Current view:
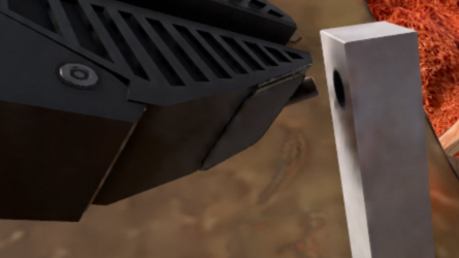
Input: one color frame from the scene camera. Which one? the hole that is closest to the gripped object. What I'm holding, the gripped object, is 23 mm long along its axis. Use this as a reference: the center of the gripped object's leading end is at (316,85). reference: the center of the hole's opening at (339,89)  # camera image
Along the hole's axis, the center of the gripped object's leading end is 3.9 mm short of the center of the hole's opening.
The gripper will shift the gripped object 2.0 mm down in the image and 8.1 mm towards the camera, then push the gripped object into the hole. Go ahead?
No. Swing the gripped object's rear end 10 deg up in the image and 12 deg towards the camera, pivoting on its leading end. Then make that move, and slide it straight in.
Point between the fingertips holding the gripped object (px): (271,77)
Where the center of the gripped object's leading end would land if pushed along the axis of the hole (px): (330,83)
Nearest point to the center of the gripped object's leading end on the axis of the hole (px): (324,91)
